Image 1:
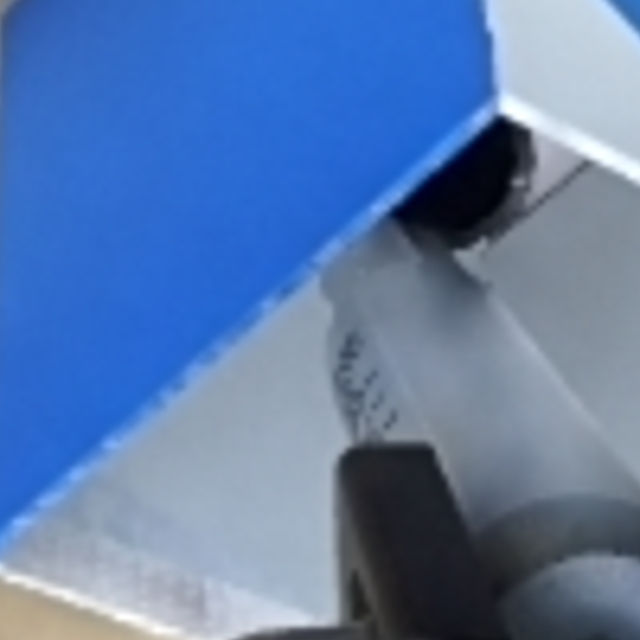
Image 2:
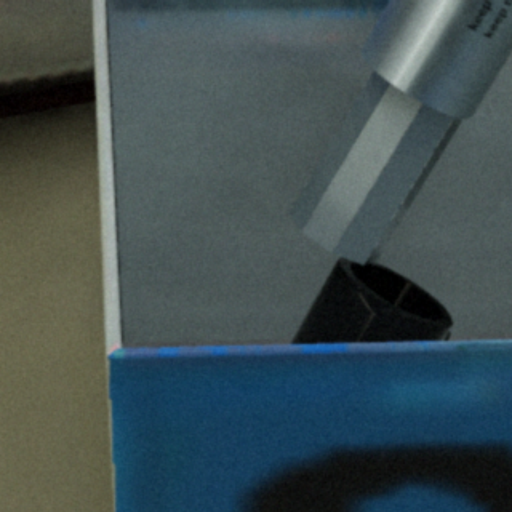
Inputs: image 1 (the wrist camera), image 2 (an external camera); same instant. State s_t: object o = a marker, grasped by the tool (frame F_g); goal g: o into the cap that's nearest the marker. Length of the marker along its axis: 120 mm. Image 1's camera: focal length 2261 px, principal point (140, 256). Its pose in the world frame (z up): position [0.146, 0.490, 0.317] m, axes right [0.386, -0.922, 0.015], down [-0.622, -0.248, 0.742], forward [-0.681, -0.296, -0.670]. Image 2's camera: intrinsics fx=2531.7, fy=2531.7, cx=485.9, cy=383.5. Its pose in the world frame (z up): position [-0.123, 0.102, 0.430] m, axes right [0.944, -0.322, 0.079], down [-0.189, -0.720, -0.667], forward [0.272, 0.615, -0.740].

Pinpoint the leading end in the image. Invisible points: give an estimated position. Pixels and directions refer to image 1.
(387, 282)
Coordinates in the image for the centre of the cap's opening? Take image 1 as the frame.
(444, 161)
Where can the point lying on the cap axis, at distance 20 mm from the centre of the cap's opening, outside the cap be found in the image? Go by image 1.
(464, 185)
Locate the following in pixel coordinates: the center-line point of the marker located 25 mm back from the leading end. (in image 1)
(416, 330)
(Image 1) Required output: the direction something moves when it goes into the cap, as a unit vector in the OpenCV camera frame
[0.02, -0.17, 0.98]
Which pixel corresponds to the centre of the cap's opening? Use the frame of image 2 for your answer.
(396, 290)
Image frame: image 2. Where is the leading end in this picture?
(332, 236)
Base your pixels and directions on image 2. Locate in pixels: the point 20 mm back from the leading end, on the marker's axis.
(394, 134)
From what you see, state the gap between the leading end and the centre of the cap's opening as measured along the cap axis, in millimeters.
5
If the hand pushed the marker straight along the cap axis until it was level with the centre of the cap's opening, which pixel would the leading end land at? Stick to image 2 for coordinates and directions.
(319, 259)
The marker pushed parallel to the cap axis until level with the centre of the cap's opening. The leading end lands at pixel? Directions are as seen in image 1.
(384, 275)
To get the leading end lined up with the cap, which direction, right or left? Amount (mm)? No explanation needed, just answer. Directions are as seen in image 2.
14 mm right
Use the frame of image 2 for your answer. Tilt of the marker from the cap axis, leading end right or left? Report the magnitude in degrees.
1° left
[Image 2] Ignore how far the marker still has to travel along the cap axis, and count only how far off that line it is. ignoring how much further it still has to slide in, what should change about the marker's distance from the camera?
make it farther
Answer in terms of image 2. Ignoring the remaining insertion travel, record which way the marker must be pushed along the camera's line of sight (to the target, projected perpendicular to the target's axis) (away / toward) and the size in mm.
Away, 8 mm
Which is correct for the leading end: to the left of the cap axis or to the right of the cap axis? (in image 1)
Left
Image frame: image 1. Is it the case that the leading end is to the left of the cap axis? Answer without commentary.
Yes
